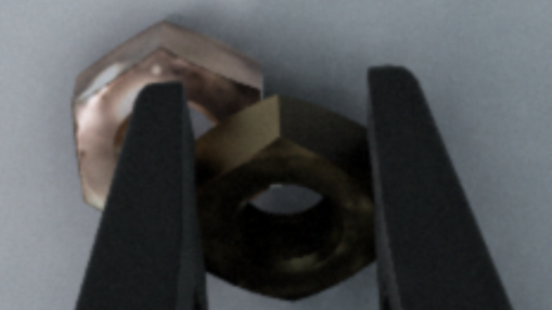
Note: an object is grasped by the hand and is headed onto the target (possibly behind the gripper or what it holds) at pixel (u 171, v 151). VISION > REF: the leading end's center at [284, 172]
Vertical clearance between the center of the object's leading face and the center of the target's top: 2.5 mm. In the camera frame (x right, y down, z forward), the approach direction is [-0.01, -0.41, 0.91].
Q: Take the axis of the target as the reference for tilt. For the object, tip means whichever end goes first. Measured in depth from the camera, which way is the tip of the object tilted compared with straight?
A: Toward the camera
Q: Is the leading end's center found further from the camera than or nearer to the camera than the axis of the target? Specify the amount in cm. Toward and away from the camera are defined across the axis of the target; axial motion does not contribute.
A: Further, 0.07 cm
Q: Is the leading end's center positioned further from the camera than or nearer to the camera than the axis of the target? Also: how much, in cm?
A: Further, 0.07 cm
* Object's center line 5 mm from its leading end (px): [286, 210]
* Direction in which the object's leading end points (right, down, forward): [-0.01, -0.58, 0.81]
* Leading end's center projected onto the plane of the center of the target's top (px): [283, 159]
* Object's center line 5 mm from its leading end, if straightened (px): [286, 200]
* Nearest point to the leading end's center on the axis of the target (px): [170, 164]
